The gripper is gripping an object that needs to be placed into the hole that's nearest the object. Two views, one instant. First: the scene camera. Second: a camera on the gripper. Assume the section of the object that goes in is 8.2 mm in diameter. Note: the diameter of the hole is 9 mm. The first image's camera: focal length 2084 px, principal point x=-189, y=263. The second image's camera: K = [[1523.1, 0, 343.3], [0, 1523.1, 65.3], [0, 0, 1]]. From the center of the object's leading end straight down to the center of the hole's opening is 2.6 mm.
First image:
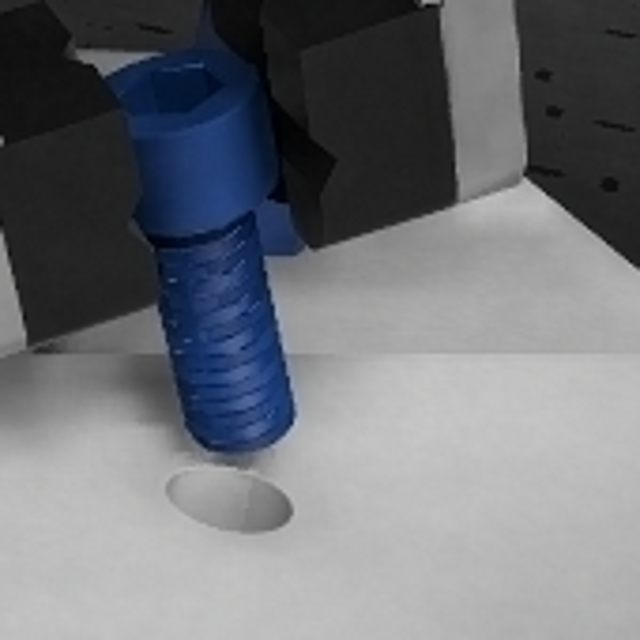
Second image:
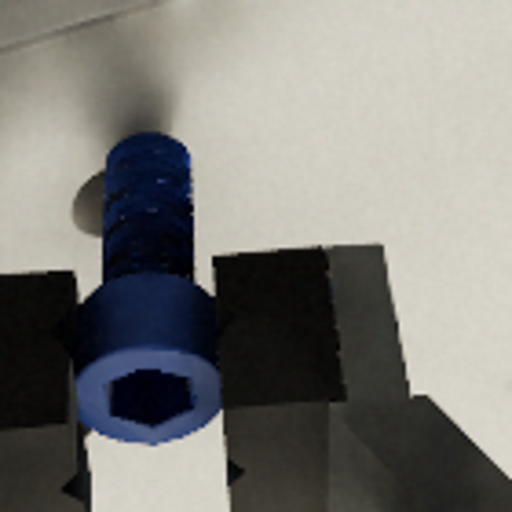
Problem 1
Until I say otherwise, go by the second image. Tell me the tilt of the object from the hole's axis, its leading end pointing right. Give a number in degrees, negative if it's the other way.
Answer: 21
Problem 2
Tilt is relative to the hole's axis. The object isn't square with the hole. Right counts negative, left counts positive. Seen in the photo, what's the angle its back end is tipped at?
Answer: 21°
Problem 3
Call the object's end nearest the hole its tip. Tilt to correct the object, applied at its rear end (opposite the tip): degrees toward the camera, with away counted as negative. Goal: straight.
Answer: -7°
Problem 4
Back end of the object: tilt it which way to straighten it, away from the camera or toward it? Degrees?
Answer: Away from the camera, 7°
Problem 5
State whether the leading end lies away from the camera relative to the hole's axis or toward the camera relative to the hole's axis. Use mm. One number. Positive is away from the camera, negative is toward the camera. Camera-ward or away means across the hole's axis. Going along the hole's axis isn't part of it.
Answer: -5
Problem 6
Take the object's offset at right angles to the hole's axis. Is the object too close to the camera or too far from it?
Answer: Too close
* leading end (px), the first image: x=241, y=421
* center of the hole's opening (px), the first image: x=229, y=496
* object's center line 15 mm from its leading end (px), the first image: x=203, y=253
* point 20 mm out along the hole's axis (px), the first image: x=282, y=248
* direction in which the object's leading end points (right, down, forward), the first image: [0.28, 0.84, 0.47]
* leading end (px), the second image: x=148, y=160
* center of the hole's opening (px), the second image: x=116, y=200
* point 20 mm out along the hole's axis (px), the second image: x=197, y=340
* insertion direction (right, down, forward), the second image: [-0.47, -0.56, 0.68]
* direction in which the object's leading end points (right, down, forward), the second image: [-0.10, -0.63, 0.77]
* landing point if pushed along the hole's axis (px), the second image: x=138, y=144
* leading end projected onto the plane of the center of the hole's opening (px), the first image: x=234, y=451
